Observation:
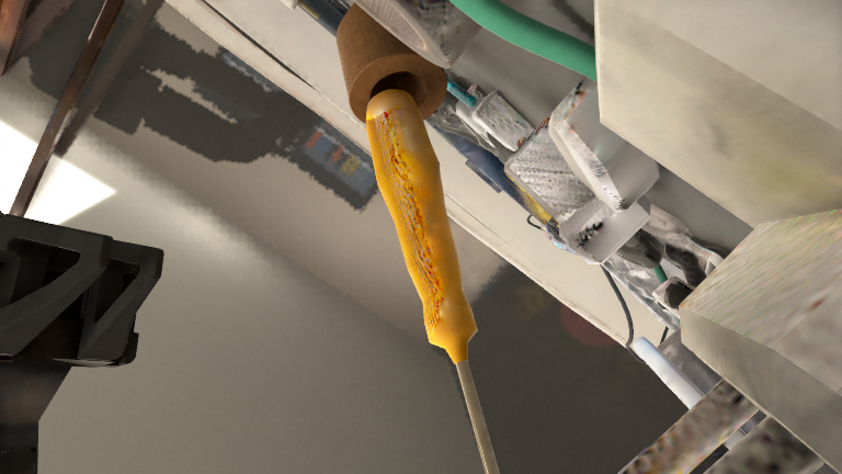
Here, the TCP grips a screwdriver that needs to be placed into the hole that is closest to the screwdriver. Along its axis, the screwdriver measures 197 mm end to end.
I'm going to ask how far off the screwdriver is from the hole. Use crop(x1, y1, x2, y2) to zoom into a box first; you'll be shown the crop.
crop(280, 20, 520, 260)
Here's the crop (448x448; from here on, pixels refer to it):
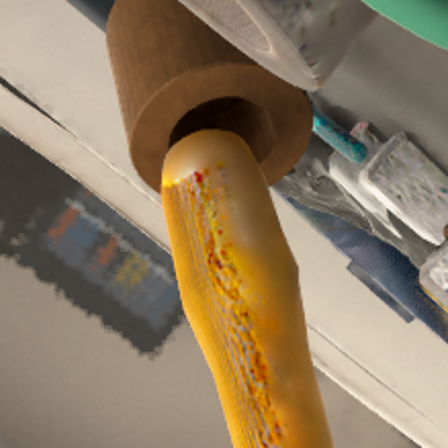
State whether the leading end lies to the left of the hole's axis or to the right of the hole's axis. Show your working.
Leading end at [204, 151], hole at [223, 141]
Gap along the axis ≈ 1.6 mm
Pushed straight in, it lands at [202, 145]
Its miss has a component of 21.2 px left
Scale that way ≈ 4.9 px/mm
Offset = 21.2 / 4.9 = 4.3 mm
Answer: left
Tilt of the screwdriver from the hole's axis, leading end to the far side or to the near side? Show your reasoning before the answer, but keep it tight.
Leading end at [204, 151]
50 mm back along its center line: [259, 360]
If it were straight, that would be at [259, 355]
The difference has a component of 5.3 px to the far side
At about 2.87 px/mm, that's 5.3 / 2.87 = 1.8 mm
Its rear end leans asin(1.8 / 50) = 2° that way, so its leading end points to the near side
Answer: near side
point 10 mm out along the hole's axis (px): [233, 177]
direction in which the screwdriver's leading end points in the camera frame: [-0.23, -0.87, 0.43]
